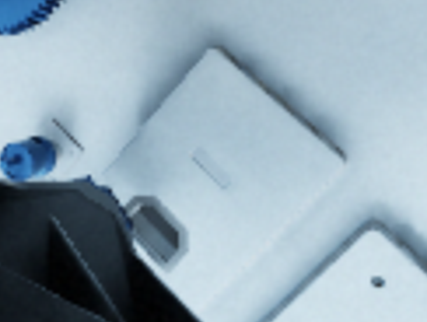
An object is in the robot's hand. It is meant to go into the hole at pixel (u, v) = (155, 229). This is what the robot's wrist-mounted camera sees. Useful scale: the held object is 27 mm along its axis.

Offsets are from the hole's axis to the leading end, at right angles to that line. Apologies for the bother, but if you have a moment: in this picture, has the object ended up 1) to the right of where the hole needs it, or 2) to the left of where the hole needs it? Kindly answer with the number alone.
2
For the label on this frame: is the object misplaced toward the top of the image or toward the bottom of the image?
Top
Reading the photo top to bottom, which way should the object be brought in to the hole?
Toward the bottom
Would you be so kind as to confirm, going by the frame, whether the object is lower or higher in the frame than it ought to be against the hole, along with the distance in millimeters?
Higher, 7.5 mm
